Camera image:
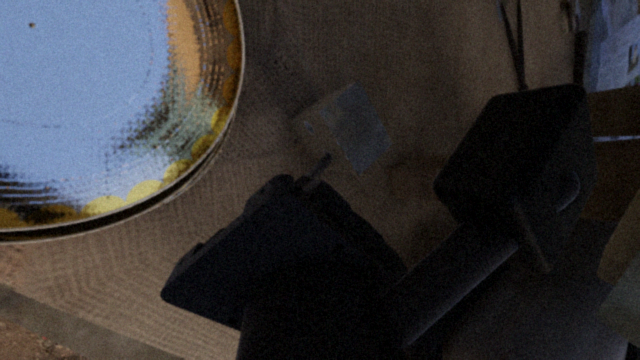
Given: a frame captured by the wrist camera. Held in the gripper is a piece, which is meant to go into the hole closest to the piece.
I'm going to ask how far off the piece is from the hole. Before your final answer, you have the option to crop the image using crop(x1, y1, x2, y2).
crop(270, 100, 370, 200)
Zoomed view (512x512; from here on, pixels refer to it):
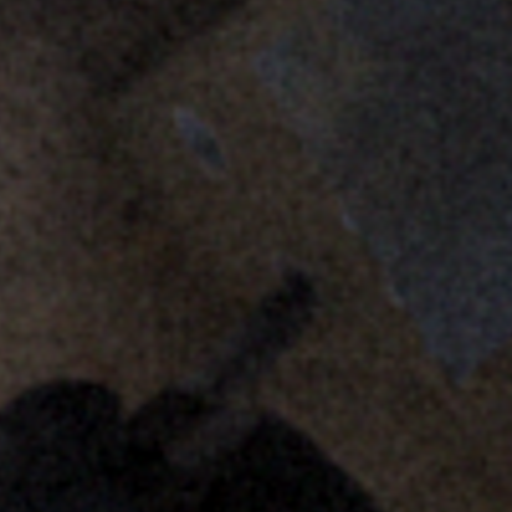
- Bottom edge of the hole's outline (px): (318, 307)
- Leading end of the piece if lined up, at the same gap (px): (284, 292)
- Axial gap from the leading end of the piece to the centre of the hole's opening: 3.0 mm
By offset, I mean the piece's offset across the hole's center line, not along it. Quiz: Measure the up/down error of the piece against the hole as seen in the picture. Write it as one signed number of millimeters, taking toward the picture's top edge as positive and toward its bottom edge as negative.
-2.9 mm
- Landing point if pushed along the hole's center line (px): (308, 294)
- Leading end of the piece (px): (295, 305)
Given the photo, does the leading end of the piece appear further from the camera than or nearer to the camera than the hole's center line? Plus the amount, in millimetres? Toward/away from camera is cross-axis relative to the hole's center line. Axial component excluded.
Can't tell exactly from this view: somewhere between 3.0 mm nearer and 9.0 mm further. I'd look again from closer, or from another side.
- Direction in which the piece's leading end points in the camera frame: [0.64, -0.67, 0.39]
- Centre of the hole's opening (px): (297, 282)
